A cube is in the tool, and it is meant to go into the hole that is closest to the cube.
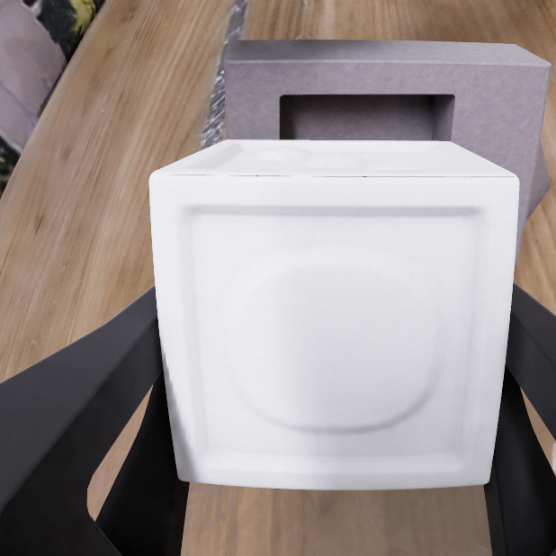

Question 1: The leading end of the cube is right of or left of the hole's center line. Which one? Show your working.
Leading end at (336, 253), hole at (365, 176)
Gap along the axis ≈ 48.2 mm
Pushed straight in, it lands at (316, 169)
Its miss has a component of 44.4 px left
Scale that way ≈ 3.22 px/mm
Offset = 44.4 / 3.22 = 13.8 mm
Final answer: left
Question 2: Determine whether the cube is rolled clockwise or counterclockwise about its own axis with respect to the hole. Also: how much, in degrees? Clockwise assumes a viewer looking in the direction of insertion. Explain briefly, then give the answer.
Across its leading end, its midline runs from (225, 251) to (448, 253)
Matched to the hole, that would run from (225, 250) to (448, 254)
So it's rolled about 1° counterclockwise
Final answer: counterclockwise, 1 deg
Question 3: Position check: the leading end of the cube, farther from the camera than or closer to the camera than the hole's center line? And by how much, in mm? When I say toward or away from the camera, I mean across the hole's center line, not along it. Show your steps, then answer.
Leading end at (336, 253), hole at (365, 176)
Gap along the axis ≈ 48.2 mm
Pushed straight in, it lands at (316, 169)
Its miss has a component of 22.9 px closer to the camera
Scale that way ≈ 2.89 px/mm
Offset = 22.9 / 2.89 = 7.9 mm
Final answer: closer, 7.9 mm
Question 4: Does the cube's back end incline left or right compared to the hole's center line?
left
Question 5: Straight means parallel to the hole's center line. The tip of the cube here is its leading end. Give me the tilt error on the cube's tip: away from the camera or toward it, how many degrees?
Away from the camera, 18°
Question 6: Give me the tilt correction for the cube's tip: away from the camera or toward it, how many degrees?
Toward the camera, 18°
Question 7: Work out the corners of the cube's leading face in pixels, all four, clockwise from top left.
(222, 139), (452, 140), (442, 354), (230, 352)
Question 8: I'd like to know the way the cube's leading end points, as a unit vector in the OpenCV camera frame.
[0.00, -0.10, 0.99]
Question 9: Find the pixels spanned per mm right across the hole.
3.2
